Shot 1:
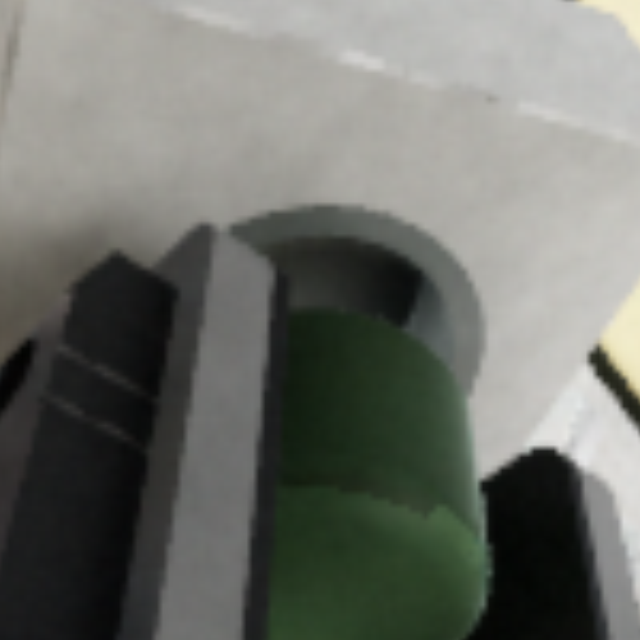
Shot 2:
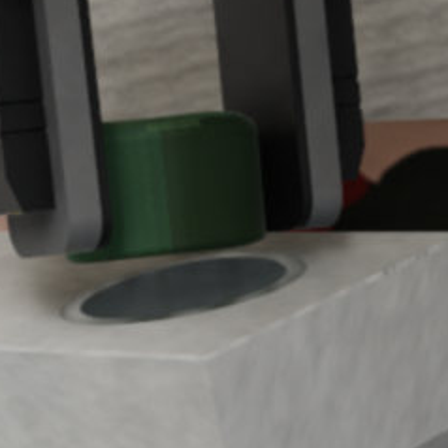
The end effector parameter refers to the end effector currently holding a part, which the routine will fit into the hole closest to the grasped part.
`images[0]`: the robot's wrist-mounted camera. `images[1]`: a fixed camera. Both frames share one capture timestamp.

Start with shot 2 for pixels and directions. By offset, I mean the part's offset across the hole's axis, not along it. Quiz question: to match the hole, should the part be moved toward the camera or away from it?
Toward it
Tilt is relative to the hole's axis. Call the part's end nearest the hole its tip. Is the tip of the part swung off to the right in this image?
No.
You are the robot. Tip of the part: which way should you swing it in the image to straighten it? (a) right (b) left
a
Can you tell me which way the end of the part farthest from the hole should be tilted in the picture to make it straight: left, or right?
Left
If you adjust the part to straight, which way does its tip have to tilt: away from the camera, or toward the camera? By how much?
Away from the camera, 11 degrees
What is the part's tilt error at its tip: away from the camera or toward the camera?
The tip is off by 11° toward the camera.
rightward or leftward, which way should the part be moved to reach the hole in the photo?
rightward
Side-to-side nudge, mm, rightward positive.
1.3 mm
